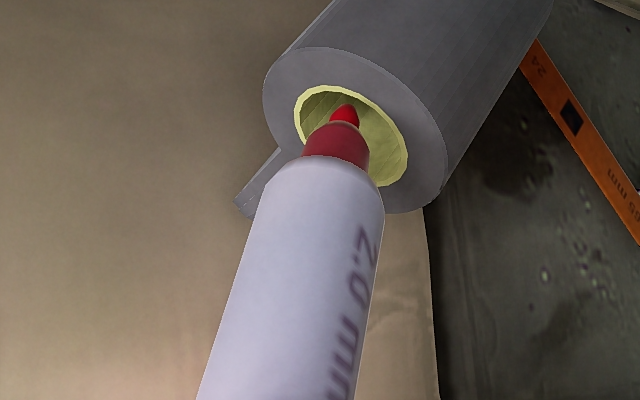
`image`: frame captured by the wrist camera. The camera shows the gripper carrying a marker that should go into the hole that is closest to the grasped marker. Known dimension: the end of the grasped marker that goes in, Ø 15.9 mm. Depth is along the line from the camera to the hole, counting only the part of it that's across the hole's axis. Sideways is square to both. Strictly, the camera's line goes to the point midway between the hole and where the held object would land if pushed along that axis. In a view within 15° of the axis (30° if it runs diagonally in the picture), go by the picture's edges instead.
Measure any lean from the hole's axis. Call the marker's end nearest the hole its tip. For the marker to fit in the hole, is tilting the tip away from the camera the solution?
No

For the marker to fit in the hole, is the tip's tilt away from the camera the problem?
Yes

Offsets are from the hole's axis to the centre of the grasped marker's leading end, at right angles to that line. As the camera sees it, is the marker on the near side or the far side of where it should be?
the near side

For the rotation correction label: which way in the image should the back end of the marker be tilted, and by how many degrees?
Left, 17°

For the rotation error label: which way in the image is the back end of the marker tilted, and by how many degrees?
Right, 17°

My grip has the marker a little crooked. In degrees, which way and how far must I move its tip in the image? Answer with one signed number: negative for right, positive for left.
-17°
